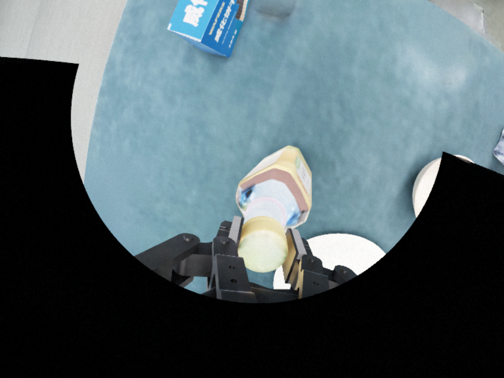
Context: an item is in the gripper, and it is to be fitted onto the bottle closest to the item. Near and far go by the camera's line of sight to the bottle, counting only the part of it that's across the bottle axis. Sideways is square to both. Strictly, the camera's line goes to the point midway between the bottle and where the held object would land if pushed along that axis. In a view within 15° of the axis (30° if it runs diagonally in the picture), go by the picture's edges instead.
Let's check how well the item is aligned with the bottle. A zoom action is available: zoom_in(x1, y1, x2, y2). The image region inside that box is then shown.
zoom_in(220, 190, 320, 290)
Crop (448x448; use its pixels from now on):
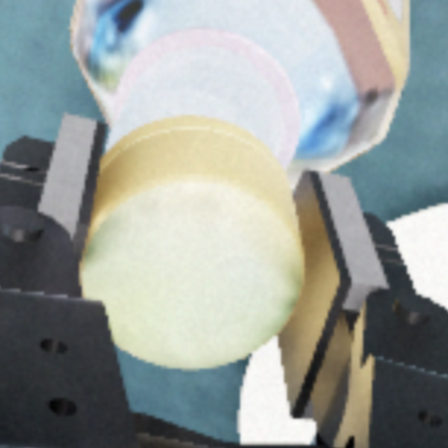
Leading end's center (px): (188, 210)
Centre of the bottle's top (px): (184, 166)
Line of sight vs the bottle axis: 27 deg
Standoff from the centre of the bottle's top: 12.5 mm
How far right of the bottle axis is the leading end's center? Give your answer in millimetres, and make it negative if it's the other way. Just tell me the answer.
+3.5
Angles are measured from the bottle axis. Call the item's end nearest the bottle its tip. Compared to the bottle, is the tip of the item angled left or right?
Left.
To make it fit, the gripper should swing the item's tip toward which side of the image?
Right
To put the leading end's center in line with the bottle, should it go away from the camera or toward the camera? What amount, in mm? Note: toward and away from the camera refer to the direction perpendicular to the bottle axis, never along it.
Toward, 0.3 mm
